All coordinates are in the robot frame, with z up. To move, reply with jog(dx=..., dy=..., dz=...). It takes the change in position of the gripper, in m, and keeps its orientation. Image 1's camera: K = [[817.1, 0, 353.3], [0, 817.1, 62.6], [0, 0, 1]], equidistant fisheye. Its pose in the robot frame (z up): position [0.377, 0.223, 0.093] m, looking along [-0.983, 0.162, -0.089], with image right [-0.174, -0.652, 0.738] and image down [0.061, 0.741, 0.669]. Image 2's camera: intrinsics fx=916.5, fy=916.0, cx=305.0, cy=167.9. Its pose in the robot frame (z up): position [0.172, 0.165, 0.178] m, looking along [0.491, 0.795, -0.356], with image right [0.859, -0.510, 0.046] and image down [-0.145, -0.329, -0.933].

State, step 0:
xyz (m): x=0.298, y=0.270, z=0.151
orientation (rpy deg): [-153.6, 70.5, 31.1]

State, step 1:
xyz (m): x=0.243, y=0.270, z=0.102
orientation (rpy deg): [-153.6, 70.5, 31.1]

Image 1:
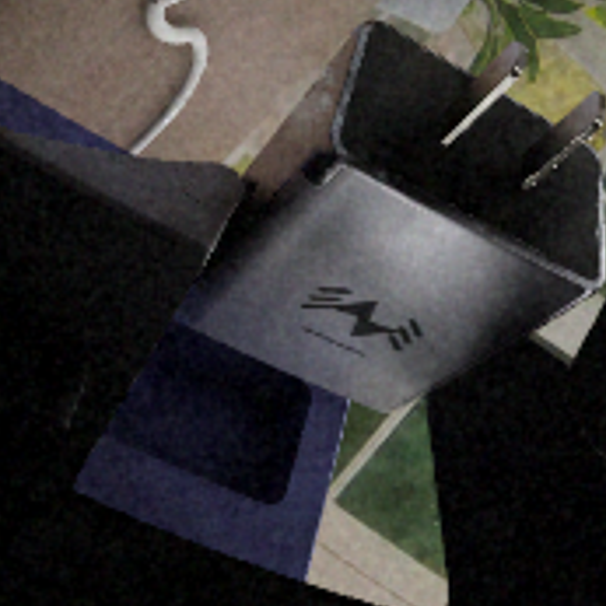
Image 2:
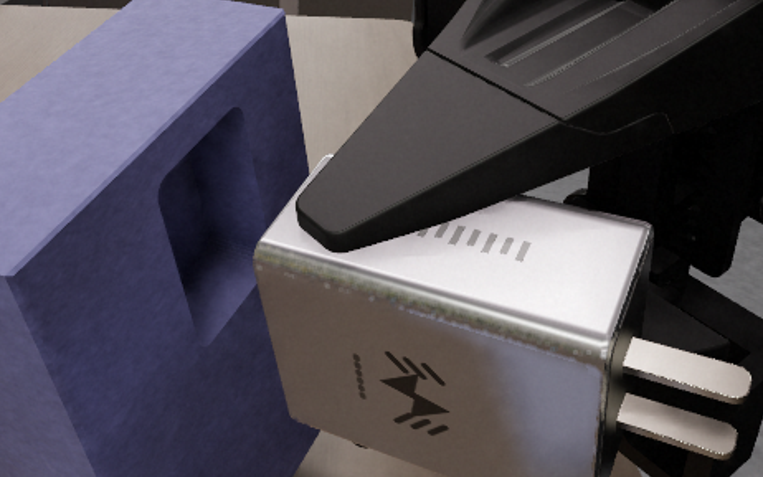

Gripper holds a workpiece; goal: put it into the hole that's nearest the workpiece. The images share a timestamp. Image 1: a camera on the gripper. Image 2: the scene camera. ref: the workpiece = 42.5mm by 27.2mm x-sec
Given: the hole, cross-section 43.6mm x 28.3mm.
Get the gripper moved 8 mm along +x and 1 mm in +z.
jog(dx=0.008, dy=0.000, dz=0.001)
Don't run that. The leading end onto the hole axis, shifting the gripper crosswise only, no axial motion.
jog(dx=0.012, dy=0.007, dz=-0.002)
